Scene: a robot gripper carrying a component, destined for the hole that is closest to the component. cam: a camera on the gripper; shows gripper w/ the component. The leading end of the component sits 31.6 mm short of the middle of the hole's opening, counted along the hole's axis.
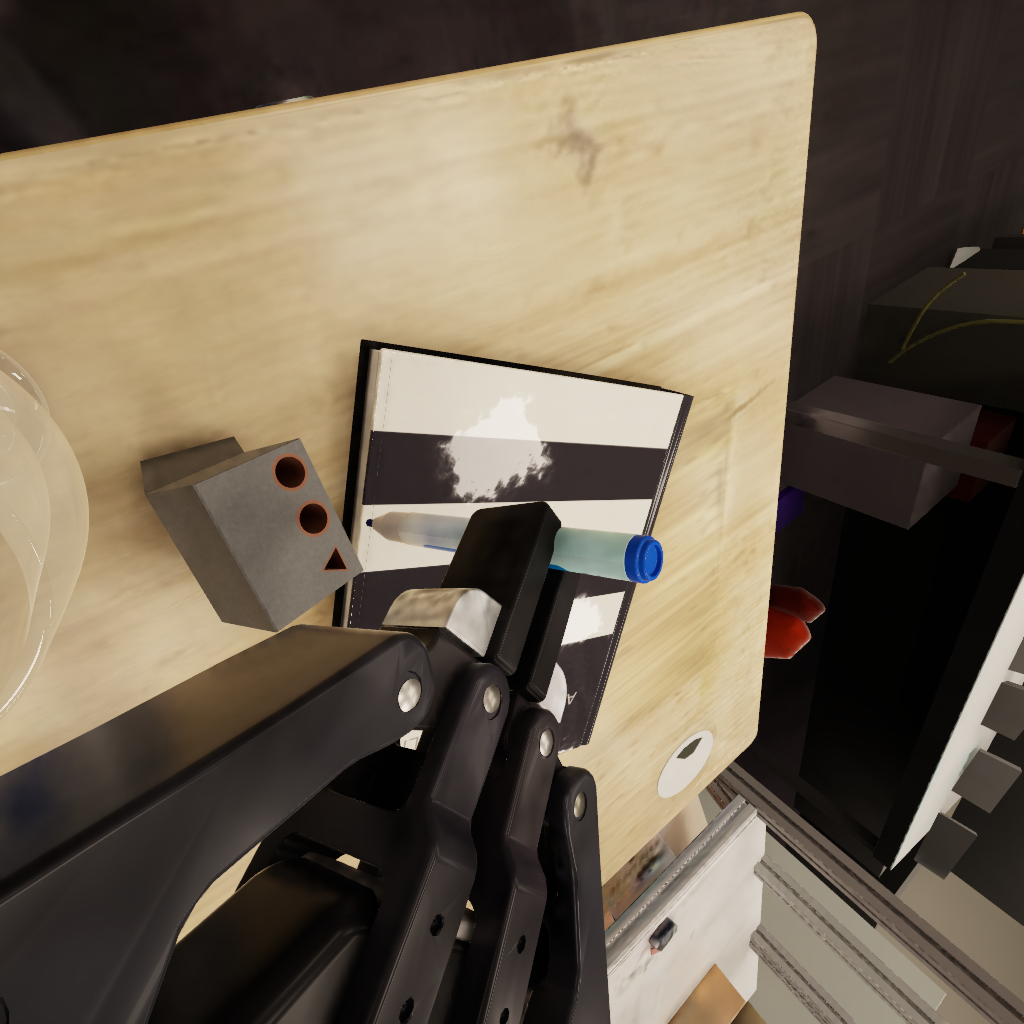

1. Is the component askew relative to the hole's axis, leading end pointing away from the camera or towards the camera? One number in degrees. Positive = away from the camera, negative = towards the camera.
2
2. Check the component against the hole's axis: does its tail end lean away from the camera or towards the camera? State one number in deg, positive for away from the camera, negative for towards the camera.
-2
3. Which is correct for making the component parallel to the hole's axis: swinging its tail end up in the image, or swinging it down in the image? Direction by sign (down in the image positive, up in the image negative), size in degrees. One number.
-6
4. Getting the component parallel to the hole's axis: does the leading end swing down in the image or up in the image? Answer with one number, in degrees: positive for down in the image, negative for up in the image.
6
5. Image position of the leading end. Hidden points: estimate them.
[367, 522]
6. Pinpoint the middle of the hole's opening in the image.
[313, 518]
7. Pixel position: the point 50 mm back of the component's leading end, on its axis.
[480, 537]
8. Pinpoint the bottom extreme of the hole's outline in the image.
[314, 533]
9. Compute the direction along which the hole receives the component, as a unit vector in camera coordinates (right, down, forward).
[-0.77, 0.05, 0.64]
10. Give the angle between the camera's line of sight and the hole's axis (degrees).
30 deg
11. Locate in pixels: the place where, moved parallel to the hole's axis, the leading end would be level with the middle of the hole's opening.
[313, 525]
